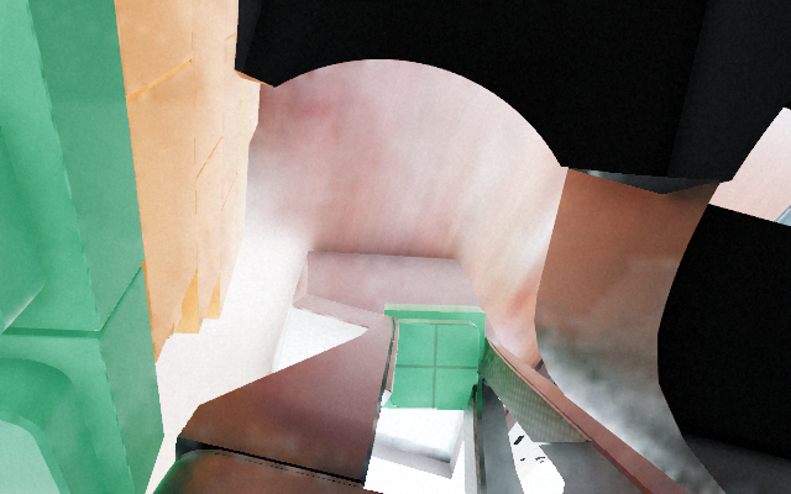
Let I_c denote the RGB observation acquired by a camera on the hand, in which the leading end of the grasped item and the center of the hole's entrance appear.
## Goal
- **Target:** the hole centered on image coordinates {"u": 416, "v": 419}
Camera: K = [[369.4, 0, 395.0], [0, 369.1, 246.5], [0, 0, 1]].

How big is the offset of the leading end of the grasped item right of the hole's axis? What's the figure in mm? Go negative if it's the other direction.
6
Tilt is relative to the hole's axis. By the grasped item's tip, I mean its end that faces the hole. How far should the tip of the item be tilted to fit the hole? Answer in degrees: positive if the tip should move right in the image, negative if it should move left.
+4°
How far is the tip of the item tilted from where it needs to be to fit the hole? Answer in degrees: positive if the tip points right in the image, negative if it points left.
-4°
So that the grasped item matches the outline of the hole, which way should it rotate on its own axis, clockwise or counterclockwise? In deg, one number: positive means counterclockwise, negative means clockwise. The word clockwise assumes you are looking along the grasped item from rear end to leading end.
-13
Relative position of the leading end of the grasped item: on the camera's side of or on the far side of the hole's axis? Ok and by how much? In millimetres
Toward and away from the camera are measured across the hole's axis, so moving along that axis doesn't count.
26 mm to the camera's side
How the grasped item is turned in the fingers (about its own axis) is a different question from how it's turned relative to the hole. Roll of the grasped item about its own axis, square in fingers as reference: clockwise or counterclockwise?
counterclockwise
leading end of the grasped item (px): [429, 350]
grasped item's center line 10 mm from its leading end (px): [433, 361]
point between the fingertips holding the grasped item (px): [433, 342]
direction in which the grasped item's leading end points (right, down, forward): [-0.01, -0.06, 1.00]
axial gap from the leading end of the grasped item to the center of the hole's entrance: 4 mm
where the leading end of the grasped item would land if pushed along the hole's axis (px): [429, 347]
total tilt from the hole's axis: 4°
